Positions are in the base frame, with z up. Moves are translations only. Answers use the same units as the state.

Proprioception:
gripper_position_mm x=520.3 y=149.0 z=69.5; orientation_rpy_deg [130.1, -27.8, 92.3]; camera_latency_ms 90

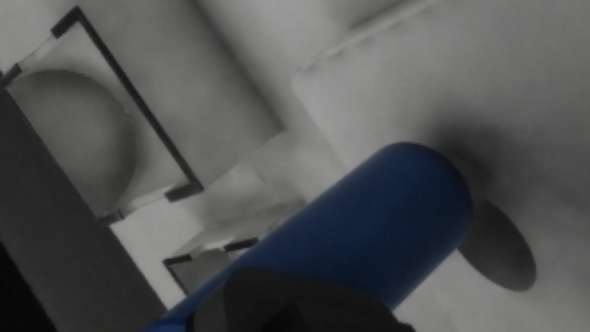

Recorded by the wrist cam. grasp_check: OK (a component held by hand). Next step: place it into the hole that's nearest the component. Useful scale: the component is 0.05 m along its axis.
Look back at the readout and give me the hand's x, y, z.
x=520.3 y=149.0 z=69.5
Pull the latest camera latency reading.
90 ms
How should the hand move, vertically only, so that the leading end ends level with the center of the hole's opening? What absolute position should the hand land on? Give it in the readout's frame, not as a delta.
x=520.3 y=149.0 z=62.4
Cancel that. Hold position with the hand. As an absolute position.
x=520.3 y=149.0 z=69.5
